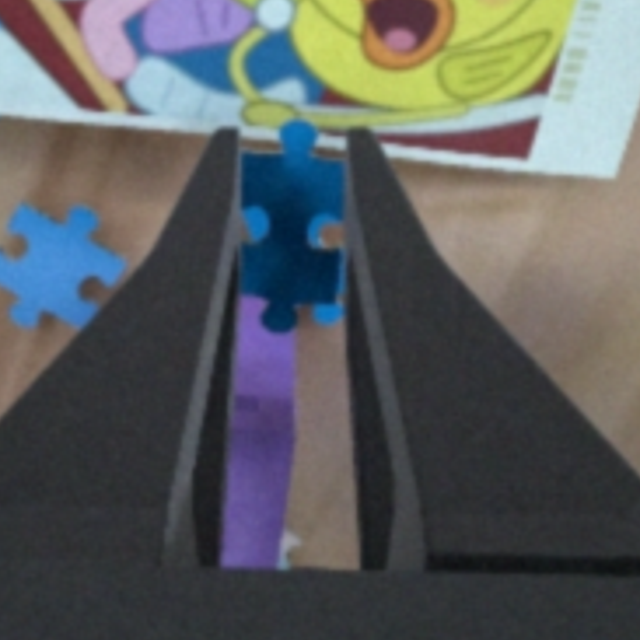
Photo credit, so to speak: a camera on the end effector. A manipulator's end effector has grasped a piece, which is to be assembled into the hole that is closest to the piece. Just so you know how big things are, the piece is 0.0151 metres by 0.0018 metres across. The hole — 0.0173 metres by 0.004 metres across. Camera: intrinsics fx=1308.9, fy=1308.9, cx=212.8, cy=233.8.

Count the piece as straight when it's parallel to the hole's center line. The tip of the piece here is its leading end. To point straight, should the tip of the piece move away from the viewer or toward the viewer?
away
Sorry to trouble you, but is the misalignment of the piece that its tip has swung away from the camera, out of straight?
No
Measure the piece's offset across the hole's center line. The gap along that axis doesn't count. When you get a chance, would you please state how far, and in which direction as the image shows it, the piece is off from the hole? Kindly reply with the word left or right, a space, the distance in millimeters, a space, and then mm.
right 9.8 mm
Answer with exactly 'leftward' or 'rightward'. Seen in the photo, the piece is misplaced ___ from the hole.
rightward
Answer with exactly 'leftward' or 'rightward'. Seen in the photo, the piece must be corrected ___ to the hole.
leftward
